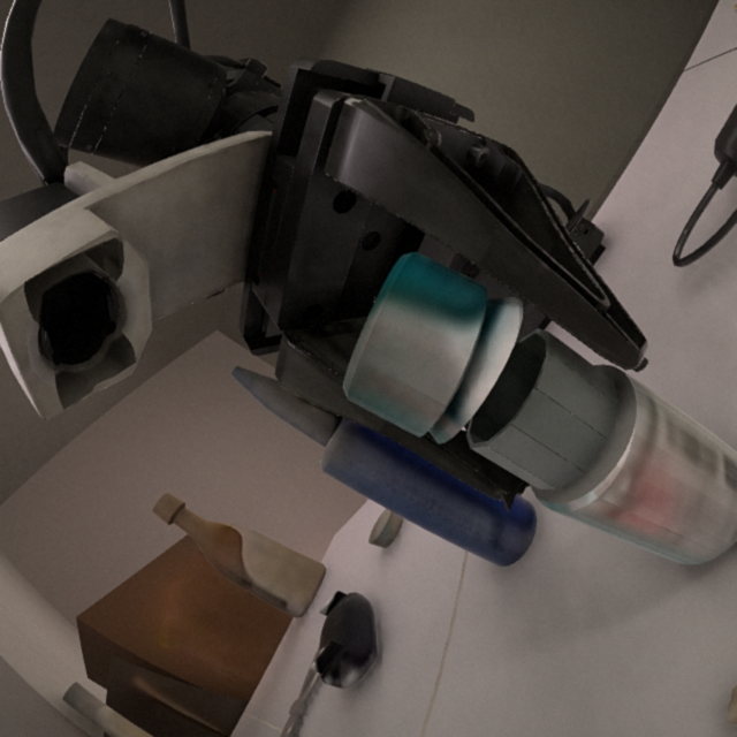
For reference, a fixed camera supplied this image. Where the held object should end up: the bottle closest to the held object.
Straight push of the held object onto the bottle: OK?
No. Swing the held object's rear end 2° up in the image and 3° closer to the camera, pivoting on its leading end. Move the held object 0.7 mm closer to the camera. Then guide it straight on.
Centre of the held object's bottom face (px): [477, 366]
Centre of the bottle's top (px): [506, 387]
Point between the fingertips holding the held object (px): [571, 434]
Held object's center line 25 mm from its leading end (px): [379, 309]
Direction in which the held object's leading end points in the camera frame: [0.86, 0.50, -0.07]
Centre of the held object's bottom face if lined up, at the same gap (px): [477, 368]
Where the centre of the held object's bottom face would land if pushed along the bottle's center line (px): [506, 385]
